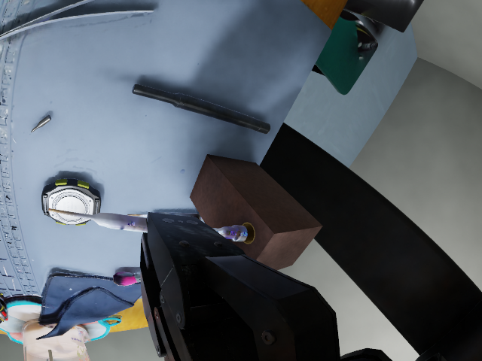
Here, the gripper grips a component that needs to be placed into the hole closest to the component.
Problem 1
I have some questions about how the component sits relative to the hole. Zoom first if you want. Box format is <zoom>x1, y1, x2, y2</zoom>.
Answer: <zoom>190, 190, 290, 290</zoom>
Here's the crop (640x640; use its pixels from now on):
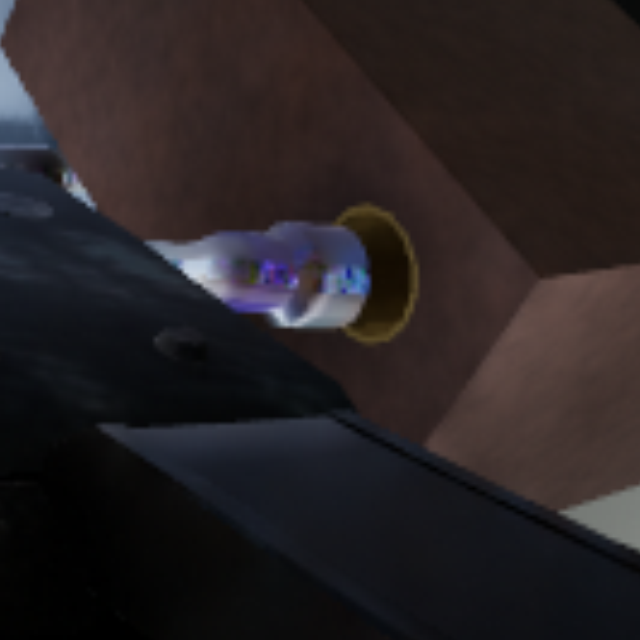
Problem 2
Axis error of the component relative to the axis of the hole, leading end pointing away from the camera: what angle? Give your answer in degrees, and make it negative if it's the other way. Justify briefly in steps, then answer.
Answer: If it were straight, the component would be seen about 49° from end-on
It's seen about 50° from end-on
Its tail end leans 50 - 49 = 1° away from the camera, so its leading end points toward the camera
Final answer: -1
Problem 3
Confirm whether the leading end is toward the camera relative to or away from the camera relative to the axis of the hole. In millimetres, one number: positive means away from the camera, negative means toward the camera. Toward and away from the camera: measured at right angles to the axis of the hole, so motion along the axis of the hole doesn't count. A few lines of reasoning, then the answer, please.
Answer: Leading end at x=335, y=277, hole at x=367, y=274
Gap along the axis ≈ 2.5 mm
Pushed straight in, it lands at x=353, y=275
Its miss has a component of 13.6 px away from the camera
Scale that way ≈ 6.63 px/mm
Offset = 13.6 / 6.63 = 2.1 mm
Final answer: 2.1
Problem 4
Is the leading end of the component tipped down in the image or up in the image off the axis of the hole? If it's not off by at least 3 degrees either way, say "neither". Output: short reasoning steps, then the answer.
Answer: Leading end at x=335, y=277
10 mm back along its center line: x=255, y=273
If it were straight, that would be at x=258, y=285
The difference has a component of 12.0 px up in the image
At about 10.26 px/mm, that's 12.0 / 10.26 = 1.2 mm
Its tail end leans asin(1.2 / 10) = 7° that way, so its leading end points down in the image
Final answer: Down
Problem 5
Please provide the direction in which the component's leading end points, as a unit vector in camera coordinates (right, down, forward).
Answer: [0.77, 0.18, 0.61]
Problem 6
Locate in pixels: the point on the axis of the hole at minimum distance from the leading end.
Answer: x=348, y=276
